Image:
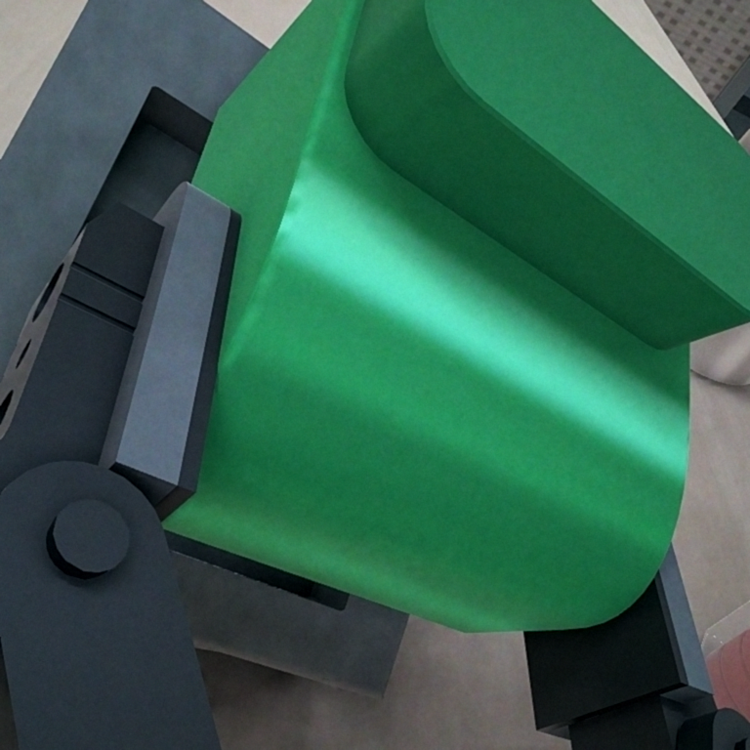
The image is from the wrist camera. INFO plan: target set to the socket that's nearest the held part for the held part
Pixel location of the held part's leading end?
x=343, y=372

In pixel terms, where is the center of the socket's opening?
x=252, y=360

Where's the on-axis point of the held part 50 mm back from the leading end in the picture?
x=618, y=239

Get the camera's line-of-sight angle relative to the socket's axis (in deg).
24°

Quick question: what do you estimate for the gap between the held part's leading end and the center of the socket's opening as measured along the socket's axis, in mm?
14.4 mm

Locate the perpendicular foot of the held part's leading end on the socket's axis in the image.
x=292, y=352

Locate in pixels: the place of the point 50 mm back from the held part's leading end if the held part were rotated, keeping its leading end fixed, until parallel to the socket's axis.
x=598, y=338

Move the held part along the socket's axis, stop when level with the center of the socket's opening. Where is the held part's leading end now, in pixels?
x=300, y=377

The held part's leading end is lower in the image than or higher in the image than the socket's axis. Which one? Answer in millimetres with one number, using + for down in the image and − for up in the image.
4.0

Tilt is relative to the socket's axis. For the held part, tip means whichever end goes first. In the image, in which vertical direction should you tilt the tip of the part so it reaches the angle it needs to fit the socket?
Up

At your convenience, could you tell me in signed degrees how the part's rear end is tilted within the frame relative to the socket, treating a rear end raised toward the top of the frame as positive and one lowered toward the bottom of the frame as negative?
+11°

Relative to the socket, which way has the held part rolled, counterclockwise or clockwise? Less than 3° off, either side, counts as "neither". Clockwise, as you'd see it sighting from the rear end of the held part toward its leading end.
neither

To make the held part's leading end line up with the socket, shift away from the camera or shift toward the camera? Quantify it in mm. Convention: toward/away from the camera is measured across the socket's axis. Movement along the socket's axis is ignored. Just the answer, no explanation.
Toward, 7.9 mm

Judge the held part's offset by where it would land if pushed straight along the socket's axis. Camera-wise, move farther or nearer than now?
Nearer

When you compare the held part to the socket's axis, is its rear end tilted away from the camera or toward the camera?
Away

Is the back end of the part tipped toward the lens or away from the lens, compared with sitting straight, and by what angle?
Away from the lens, 8°
